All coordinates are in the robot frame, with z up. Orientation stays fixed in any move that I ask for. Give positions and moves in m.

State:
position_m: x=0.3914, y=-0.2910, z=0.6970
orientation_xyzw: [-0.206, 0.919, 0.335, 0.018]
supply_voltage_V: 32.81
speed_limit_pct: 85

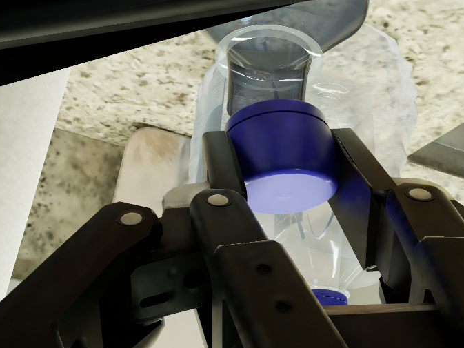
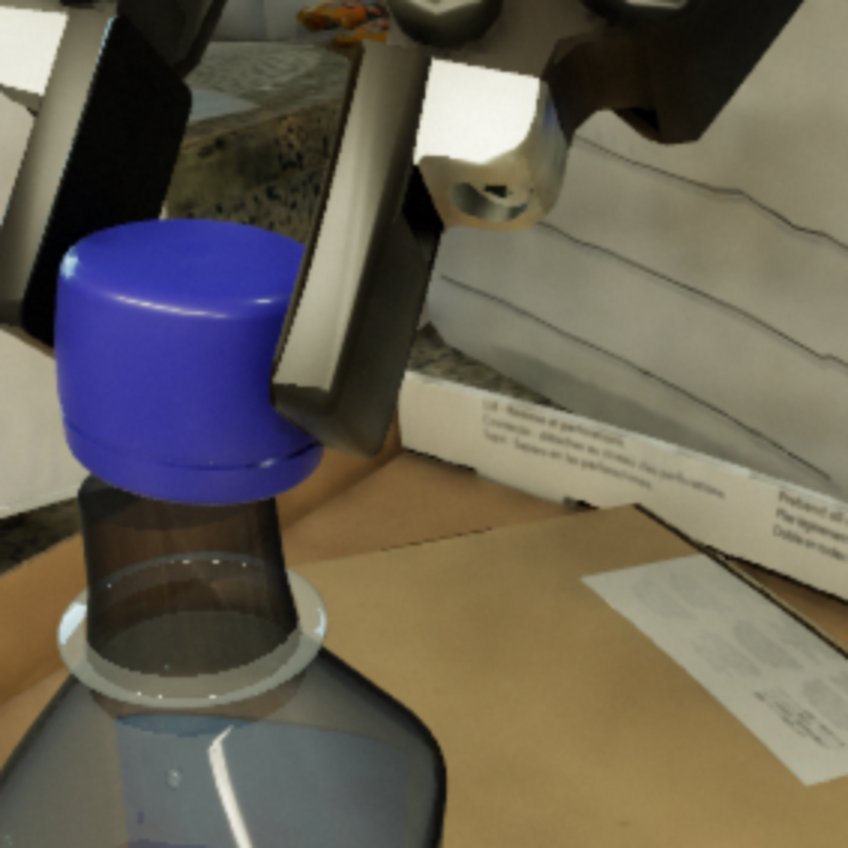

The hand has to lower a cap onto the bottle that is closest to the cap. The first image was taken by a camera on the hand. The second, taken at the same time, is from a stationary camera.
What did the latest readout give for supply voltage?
32.81 V
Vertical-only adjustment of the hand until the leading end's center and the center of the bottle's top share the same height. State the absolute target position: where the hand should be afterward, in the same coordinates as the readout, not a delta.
x=0.3914, y=-0.2910, z=0.6921
